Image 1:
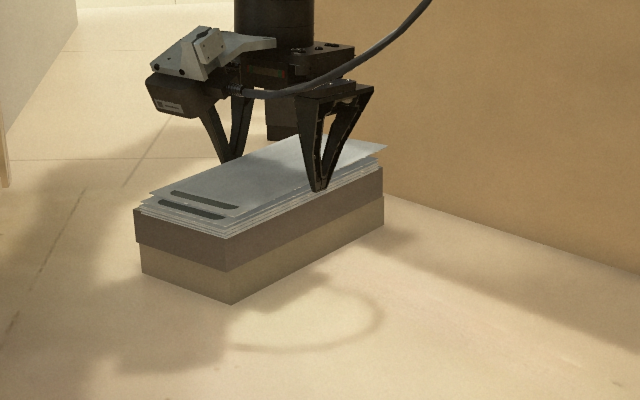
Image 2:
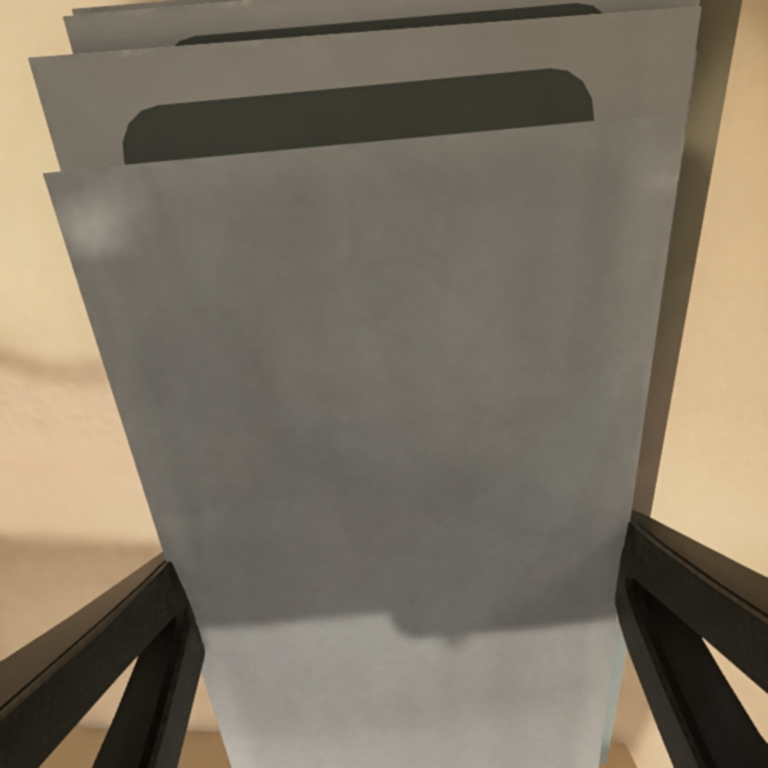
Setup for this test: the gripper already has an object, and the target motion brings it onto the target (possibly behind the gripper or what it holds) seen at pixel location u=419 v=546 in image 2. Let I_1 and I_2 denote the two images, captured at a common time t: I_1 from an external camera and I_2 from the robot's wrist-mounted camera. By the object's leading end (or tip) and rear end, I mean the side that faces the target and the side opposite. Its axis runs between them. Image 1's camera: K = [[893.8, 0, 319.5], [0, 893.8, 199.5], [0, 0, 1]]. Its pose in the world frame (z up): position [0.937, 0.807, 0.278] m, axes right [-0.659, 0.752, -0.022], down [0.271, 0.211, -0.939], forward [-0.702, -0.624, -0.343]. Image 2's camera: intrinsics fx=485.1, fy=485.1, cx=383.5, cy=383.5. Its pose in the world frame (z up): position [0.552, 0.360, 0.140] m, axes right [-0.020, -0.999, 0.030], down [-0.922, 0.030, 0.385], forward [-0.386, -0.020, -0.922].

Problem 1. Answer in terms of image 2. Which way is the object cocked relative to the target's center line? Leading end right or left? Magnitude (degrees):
left, 0.3°

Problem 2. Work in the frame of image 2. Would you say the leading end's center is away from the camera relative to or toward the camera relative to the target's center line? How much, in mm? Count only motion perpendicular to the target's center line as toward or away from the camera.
away, 4 mm

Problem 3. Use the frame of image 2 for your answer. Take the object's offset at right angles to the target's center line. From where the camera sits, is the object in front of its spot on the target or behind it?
behind

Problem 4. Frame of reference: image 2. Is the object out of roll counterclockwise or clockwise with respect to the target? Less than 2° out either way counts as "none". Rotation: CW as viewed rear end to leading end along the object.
none

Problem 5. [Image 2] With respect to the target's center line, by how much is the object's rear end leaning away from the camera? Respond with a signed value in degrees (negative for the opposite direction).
-1.2
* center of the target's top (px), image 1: (267, 176)
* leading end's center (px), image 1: (274, 169)
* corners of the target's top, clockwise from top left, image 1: (142, 198), (297, 140), (379, 157), (229, 223)
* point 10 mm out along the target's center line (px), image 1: (267, 163)
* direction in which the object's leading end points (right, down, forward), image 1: [0.04, 0.93, 0.36]
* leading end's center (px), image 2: (405, 584)
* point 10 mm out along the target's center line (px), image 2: (424, 585)
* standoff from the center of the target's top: 5 mm
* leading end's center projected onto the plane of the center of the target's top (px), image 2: (403, 564)
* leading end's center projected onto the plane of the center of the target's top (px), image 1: (275, 175)

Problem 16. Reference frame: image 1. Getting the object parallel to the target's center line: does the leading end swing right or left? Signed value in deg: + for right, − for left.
-1.0
